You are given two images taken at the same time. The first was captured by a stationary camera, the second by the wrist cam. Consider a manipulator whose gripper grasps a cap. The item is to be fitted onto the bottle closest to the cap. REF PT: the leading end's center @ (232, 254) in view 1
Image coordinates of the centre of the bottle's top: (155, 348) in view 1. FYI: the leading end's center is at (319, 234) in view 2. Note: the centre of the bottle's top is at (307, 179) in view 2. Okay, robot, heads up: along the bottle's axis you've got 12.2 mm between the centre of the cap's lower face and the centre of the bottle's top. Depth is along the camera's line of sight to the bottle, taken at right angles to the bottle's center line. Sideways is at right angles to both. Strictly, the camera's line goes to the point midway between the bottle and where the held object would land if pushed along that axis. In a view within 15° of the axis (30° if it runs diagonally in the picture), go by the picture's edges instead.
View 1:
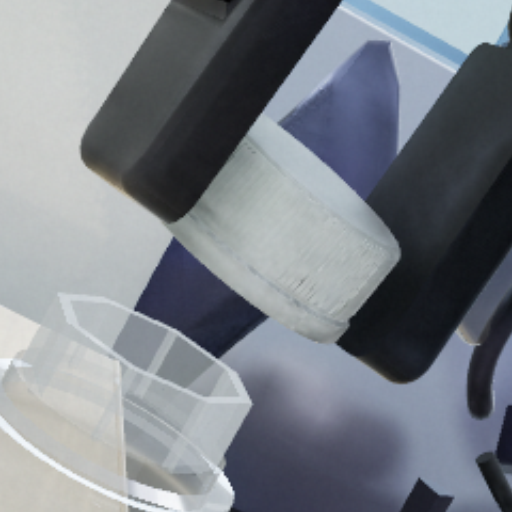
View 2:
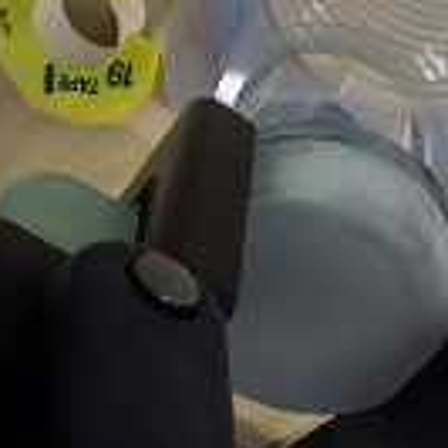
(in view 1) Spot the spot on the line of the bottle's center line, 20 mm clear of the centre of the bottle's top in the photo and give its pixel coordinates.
(245, 185)
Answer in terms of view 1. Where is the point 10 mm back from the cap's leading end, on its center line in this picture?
(292, 184)
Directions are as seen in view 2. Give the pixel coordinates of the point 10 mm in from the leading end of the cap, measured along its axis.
(308, 298)
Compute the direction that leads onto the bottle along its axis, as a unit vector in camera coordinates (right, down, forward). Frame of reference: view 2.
[0.20, -0.29, 0.94]
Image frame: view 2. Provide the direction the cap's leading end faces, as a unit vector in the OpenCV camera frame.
[0.09, -0.45, 0.89]
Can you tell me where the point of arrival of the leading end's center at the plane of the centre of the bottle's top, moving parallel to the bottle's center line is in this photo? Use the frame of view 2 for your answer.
(342, 184)
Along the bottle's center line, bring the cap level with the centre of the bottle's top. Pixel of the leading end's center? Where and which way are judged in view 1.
(178, 351)
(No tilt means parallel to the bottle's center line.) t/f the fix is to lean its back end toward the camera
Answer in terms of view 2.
true
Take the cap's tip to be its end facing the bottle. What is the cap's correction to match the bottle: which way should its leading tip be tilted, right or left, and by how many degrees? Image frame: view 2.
Right, 9 degrees
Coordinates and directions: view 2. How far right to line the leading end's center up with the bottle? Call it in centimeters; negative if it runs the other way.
-0.39
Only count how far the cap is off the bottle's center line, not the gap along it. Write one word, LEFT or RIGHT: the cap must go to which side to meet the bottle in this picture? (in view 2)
LEFT
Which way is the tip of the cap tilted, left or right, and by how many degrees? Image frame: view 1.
Left, 12 degrees
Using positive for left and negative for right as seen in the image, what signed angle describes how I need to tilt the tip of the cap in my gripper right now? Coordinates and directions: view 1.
-12°
